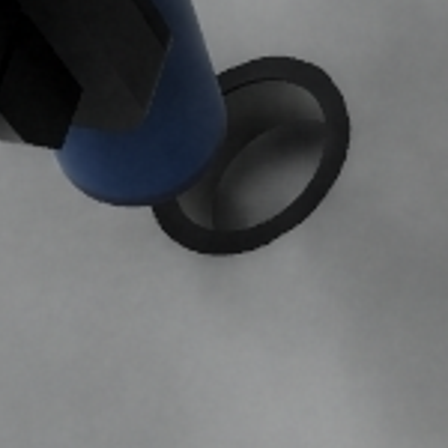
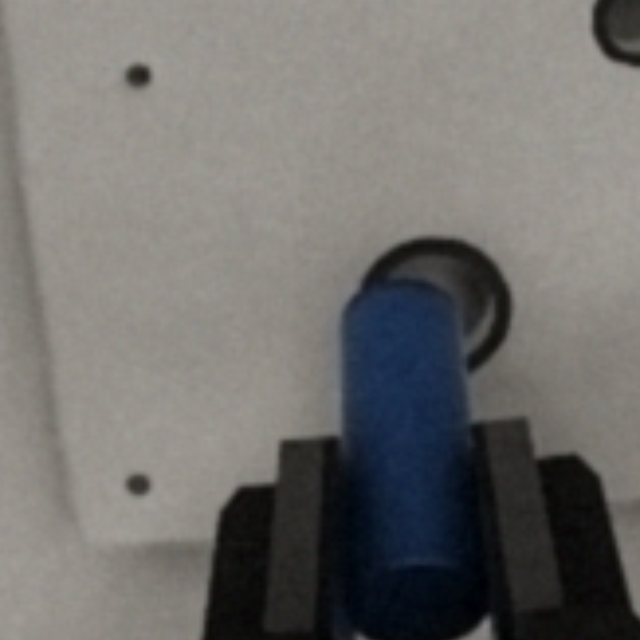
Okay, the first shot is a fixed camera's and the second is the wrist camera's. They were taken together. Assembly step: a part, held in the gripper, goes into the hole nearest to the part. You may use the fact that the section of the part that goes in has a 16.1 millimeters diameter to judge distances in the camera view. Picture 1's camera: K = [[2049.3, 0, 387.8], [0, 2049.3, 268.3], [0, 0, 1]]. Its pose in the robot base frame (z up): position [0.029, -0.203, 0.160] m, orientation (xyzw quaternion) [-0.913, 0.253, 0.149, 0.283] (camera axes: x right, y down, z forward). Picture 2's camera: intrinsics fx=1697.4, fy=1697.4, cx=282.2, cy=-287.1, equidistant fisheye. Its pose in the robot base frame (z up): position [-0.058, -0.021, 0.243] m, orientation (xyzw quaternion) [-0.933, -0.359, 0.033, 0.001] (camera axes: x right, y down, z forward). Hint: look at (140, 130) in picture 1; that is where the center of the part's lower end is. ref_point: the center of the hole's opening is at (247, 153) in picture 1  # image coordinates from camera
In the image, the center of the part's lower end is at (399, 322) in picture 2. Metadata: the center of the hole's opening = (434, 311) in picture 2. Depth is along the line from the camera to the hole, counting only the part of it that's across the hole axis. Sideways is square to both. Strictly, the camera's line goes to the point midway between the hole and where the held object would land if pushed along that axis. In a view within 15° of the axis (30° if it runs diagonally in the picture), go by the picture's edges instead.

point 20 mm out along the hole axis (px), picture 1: (140, 42)
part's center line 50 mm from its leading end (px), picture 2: (419, 606)
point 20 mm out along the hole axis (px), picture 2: (437, 360)
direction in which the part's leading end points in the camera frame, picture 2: [0.01, -0.33, 0.94]
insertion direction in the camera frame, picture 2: [0.06, 0.03, 1.00]
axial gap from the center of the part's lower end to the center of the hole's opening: 12 mm
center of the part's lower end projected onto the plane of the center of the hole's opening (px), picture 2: (399, 293)
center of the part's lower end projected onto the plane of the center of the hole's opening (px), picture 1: (206, 193)
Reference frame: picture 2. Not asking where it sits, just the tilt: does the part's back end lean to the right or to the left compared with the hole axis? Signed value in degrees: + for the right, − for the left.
1
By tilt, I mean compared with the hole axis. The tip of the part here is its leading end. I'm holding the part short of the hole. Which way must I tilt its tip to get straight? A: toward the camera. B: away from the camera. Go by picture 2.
B
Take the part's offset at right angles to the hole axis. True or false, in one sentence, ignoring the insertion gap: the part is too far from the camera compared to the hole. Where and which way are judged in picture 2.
False, it is not too far from the camera.
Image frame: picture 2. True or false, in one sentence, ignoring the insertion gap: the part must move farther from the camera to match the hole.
True, it must move farther from the camera.
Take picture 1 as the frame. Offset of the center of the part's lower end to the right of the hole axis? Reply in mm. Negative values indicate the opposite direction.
-5
